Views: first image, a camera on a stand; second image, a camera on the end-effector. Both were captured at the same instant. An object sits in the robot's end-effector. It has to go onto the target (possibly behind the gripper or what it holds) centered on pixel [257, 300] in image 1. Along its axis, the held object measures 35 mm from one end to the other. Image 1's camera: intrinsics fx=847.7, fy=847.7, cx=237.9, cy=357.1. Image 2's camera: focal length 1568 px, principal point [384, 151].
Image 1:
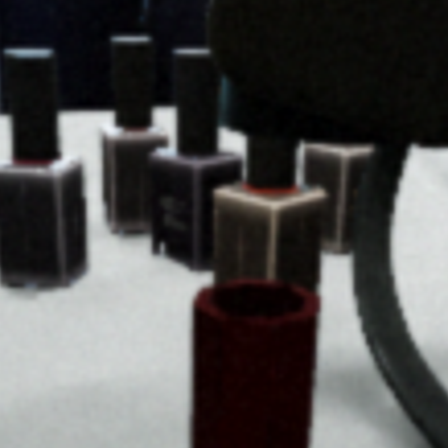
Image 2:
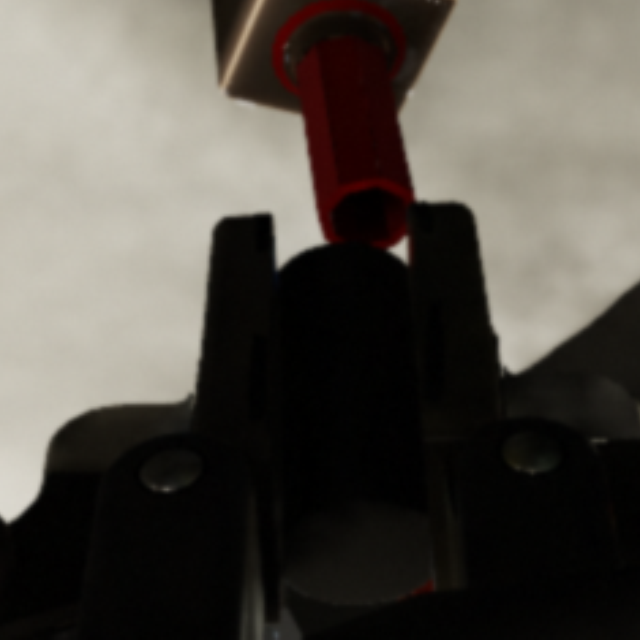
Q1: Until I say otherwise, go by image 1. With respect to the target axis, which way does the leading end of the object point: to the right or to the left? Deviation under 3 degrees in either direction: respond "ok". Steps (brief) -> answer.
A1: Leading end at [310, 132]
10 mm back along its center line: [321, 16]
If it were straight, that would be at [317, 16]
The difference has a component of 4.0 px to the right
At about 11.39 px/mm, that's 4.0 / 11.39 = 0.4 mm
Its tail end leans asin(0.4 / 10) = 2° that way, so its leading end points to the left
So: ok

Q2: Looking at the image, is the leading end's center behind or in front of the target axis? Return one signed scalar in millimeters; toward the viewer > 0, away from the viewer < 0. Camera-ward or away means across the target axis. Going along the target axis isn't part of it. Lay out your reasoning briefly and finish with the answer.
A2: Image 1: leading end at [310, 132], target at [257, 300]
Image 2: leading end at [342, 294], target at [368, 216]
Let g be the gap along the axis, d the offset away from image 1's camera, and s the offset to the right in image 1
s ≈ 4.2 mm
In image 1 it looks 15.6 mm out along the axis: 0.94 g + 0.35 d - 0.01 s = 15.6
In image 2 it looks -4.4 mm across the axis (right is positive): -0.99 d - 0.15 s = -4.4
Solving: g = 15.2 mm, d = 3.8 mm
So: -3.8

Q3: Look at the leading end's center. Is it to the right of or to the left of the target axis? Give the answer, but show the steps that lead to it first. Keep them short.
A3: Leading end at [310, 132], target at [257, 300]
Gap along the axis ≈ 15.3 mm
Pushed straight on, it lands at [300, 288]
Its miss has a component of 42.9 px to the right
Scale that way ≈ 10.22 px/mm
Offset = 42.9 / 10.22 = 4.2 mm
So: Right

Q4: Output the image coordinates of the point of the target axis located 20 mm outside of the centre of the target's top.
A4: [265, 82]

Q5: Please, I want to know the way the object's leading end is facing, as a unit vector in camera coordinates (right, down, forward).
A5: [-0.07, 0.93, 0.36]

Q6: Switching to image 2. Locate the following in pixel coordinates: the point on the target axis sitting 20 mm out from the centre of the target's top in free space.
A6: [391, 339]

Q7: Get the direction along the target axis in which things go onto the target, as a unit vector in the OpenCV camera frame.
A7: [-0.13, -0.66, 0.74]

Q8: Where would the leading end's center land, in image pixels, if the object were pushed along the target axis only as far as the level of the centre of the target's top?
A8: [328, 202]

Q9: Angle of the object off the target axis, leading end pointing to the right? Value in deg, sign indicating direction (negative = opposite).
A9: 3
